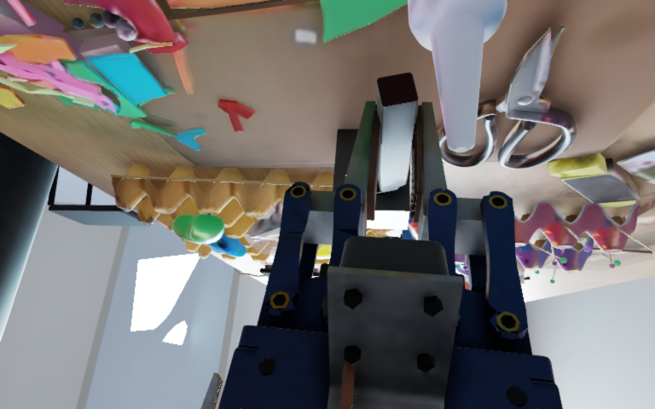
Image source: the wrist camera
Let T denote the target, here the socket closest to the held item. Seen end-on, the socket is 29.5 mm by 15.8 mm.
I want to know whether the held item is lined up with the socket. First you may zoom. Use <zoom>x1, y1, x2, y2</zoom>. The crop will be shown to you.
<zoom>300, 70, 450, 220</zoom>
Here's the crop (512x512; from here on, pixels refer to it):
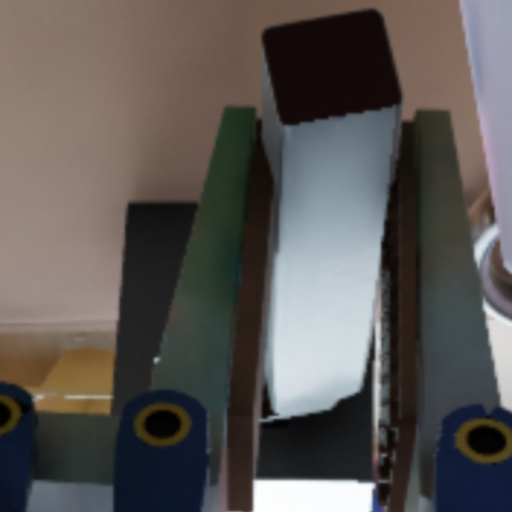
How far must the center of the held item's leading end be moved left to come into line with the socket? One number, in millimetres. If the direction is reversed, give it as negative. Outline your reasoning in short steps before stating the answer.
Leading end at (293, 389), socket at (220, 392)
Gap along the axis ≈ 3.0 mm
Pushed straight in, it lands at (293, 395)
Its miss has a component of 73.3 px right
Scale that way ≈ 4.8 px/mm
Offset = 73.3 / 4.8 = 15.3 mm
=> +15.3
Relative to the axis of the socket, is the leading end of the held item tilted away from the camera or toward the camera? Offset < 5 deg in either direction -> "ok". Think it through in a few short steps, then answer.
If it were straight, the held item would be seen about 23° from end-on
It's seen about 16° from end-on
Its tail end leans 23 - 16 = 7° toward the camera, so its leading end points away from the camera
=> away
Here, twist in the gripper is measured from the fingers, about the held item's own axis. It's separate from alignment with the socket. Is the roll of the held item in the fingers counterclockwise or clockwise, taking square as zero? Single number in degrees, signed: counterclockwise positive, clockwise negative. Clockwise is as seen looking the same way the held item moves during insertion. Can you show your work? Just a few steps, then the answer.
Across its leading end, its midline runs from (257, 397) to (330, 382)
Square in the fingers, that would run from (256, 388) to (331, 391)
So it's rolled about 15° counterclockwise
=> +15
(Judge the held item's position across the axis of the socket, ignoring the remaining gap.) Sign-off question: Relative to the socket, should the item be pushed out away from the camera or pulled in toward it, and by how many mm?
Out away from the camera, 2.2 mm
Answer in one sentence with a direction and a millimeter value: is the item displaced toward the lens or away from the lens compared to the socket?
It is displaced 2.2 mm toward the lens.
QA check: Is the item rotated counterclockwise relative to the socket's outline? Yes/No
Yes
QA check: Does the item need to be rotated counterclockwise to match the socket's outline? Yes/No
No
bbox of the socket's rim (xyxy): [148, 357, 291, 429]
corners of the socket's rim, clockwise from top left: (152, 357), (291, 359), (289, 429), (148, 426)
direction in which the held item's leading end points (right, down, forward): [0.13, 0.23, 0.96]
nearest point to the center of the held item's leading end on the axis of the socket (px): (219, 387)
